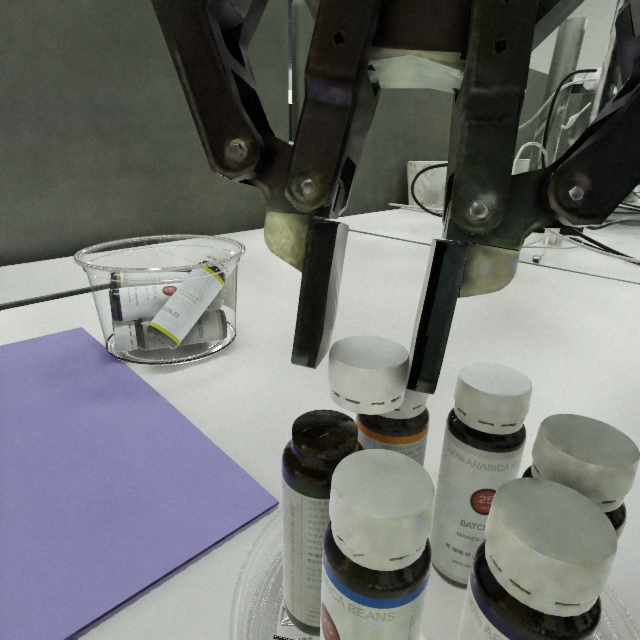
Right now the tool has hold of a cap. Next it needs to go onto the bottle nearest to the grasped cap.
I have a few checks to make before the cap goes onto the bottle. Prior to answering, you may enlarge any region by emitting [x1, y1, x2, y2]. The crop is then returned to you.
[270, 300, 490, 520]
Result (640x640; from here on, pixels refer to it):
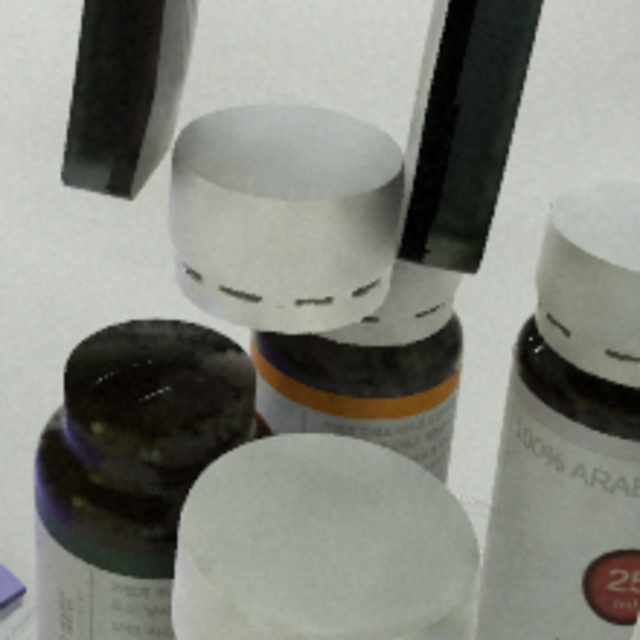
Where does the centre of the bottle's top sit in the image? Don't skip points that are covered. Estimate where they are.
(160, 372)
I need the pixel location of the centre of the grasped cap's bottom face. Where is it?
(280, 273)
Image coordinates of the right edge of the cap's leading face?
(389, 280)
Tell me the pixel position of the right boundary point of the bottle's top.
(257, 378)
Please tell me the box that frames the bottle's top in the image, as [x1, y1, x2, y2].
[64, 318, 257, 433]
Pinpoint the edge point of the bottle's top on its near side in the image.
(153, 434)
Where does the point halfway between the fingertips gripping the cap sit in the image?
(280, 202)
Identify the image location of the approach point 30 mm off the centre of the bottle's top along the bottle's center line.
(168, 79)
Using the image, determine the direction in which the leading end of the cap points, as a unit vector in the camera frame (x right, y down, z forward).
[-0.02, 0.93, 0.36]
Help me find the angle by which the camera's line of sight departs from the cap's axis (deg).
59
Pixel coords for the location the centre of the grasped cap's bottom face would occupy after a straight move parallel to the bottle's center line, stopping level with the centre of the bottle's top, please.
(275, 344)
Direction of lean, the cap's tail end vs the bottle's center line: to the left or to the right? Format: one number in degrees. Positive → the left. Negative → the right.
0
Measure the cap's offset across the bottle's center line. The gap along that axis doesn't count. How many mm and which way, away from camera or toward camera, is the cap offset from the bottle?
5.8 mm away from the camera.
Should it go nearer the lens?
Yes
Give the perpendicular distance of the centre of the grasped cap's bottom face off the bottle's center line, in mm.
12.4
